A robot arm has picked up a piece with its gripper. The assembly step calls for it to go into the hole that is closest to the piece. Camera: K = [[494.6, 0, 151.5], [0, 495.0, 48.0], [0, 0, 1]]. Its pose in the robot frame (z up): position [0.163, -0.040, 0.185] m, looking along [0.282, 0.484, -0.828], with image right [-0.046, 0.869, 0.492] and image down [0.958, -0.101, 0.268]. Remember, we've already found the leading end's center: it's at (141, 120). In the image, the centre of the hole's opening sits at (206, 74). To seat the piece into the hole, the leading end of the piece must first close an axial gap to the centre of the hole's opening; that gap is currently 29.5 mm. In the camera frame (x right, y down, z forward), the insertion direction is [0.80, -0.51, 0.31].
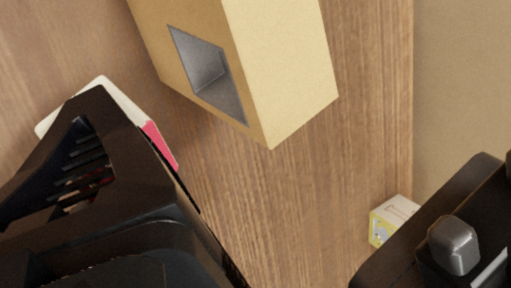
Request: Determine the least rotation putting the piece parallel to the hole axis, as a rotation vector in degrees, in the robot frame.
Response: [0, 0, -7]

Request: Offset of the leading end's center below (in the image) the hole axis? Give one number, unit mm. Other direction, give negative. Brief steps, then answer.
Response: Leading end at (141, 120), hole at (206, 74)
Gap along the axis ≈ 29.5 mm
Pushed straight in, it lands at (207, 74)
Its miss has a component of 0.6 px down in the image
Scale that way ≈ 2.78 px/mm
Offset = 0.6 / 2.78 = 0.2 mm
Answer: 0.2

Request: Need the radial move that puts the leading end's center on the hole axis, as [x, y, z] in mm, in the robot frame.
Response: [-0.1, 0.0, -0.2]

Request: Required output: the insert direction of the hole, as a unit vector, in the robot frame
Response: [-0.44, 0.90, 0.00]

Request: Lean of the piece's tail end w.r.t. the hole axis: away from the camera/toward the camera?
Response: Away

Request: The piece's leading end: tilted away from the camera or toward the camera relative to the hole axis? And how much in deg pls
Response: Toward, 5°

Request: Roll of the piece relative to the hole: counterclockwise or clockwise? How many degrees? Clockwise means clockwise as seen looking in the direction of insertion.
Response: Clockwise, 12°

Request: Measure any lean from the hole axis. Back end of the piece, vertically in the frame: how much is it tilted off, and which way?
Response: 5°, down

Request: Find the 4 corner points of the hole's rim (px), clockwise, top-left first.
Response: (169, 27), (221, 50), (246, 124), (195, 93)

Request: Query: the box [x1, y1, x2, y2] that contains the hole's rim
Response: [169, 27, 246, 124]

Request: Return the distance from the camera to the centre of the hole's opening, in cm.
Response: 18.0 cm

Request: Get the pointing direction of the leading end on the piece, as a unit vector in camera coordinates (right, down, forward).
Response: [0.76, -0.61, 0.24]

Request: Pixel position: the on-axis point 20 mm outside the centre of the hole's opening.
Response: (162, 104)

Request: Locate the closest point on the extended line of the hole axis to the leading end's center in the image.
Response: (140, 119)
